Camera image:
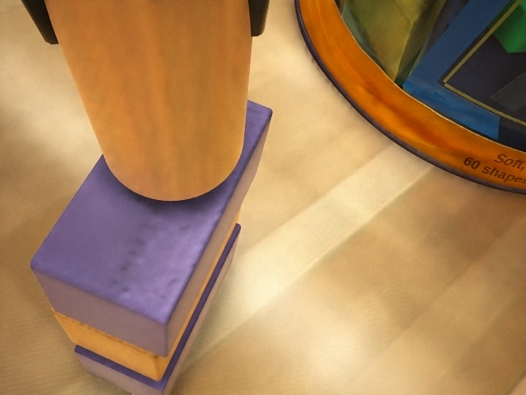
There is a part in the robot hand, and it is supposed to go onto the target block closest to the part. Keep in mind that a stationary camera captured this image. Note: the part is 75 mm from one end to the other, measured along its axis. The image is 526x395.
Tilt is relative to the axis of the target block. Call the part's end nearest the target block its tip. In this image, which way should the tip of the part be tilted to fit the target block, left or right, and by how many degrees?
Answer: Left, 4 degrees
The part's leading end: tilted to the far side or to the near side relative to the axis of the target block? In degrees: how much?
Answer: 5° to the far side
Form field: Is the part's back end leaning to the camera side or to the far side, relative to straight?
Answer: The back end leans 5° to the camera side.
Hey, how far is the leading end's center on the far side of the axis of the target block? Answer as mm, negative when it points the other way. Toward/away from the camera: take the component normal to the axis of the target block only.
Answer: 5.5
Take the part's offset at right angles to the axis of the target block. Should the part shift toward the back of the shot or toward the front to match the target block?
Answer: Toward the front
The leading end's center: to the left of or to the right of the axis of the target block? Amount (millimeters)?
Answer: 2.7 mm right
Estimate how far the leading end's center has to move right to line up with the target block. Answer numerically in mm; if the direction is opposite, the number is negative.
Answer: -2.7
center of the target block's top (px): (164, 176)
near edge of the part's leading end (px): (175, 201)
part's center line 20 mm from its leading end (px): (167, 93)
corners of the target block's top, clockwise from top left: (162, 63), (274, 108), (168, 324), (25, 263)
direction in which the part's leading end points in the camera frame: [-0.08, 0.41, 0.91]
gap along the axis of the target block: 11.5 mm
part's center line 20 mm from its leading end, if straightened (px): (173, 88)
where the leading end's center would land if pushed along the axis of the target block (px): (174, 160)
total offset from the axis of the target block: 6.1 mm
